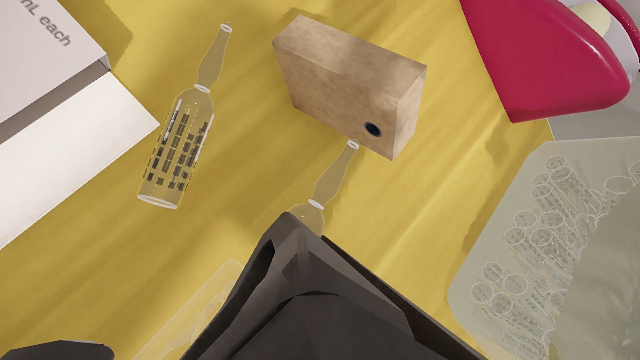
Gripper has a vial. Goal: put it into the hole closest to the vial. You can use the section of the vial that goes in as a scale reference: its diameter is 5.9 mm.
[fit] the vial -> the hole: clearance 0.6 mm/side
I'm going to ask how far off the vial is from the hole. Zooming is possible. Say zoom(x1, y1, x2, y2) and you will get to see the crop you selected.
zoom(280, 90, 410, 220)
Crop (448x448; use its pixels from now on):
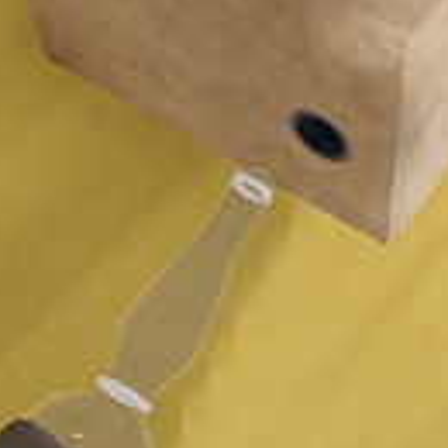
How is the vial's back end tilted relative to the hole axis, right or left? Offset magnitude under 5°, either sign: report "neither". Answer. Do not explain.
Right
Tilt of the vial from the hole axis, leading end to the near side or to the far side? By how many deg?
Near side, 3°
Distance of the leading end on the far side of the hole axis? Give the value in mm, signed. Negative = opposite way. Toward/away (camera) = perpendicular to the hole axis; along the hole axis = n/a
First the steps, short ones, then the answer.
Leading end at (264, 168), hole at (320, 136)
Gap along the axis ≈ 8.2 mm
Pushed straight in, it lands at (303, 120)
Its miss has a component of 2.1 px to the near side
Scale that way ≈ 4.04 px/mm
Offset = 2.1 / 4.04 = 0.5 mm
So: -0.5
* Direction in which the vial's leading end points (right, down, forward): [0.52, -0.83, 0.22]
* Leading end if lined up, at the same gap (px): (281, 184)
